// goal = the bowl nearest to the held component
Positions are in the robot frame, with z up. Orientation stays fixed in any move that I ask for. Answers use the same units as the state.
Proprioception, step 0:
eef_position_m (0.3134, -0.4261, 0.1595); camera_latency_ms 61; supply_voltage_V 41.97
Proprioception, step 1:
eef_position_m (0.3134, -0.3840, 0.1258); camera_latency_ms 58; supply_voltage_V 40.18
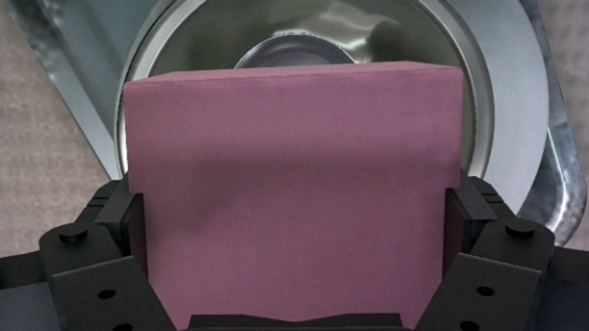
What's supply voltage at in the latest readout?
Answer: 40.18 V

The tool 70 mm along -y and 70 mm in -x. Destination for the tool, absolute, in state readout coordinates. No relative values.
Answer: (0.2434, -0.4540, 0.1258)
